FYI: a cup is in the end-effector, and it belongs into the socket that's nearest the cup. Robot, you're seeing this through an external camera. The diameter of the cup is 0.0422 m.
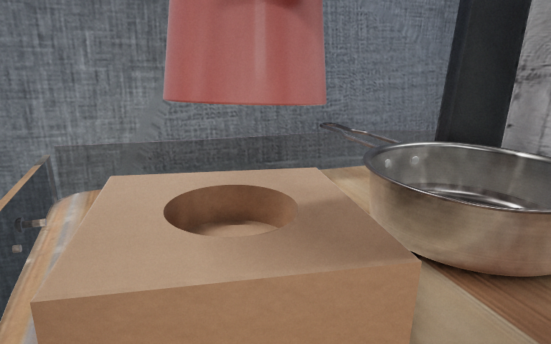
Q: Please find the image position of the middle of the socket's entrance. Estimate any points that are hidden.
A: (232, 206)
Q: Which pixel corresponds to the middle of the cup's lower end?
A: (246, 101)
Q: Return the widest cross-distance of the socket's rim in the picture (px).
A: 135
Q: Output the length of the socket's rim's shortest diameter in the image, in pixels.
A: 52
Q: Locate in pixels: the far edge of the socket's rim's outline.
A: (233, 184)
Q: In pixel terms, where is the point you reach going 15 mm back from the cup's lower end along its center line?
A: (246, 42)
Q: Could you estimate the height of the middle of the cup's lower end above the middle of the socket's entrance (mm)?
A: 35.0
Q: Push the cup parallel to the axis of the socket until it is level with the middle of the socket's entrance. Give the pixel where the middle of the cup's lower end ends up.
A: (246, 223)
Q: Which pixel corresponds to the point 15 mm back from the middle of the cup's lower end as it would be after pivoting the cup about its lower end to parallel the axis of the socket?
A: (246, 41)
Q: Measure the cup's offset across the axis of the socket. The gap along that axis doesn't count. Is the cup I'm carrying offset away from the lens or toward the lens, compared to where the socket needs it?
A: It's offset toward the lens.
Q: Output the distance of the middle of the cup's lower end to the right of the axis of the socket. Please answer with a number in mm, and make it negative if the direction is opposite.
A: 4.2
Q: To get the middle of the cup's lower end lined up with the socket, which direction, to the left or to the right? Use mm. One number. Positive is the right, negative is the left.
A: -4.2
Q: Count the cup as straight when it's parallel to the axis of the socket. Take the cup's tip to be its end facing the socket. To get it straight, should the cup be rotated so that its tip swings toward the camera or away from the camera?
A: Away from the camera
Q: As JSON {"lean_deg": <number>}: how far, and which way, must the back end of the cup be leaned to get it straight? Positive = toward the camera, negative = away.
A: {"lean_deg": 5}
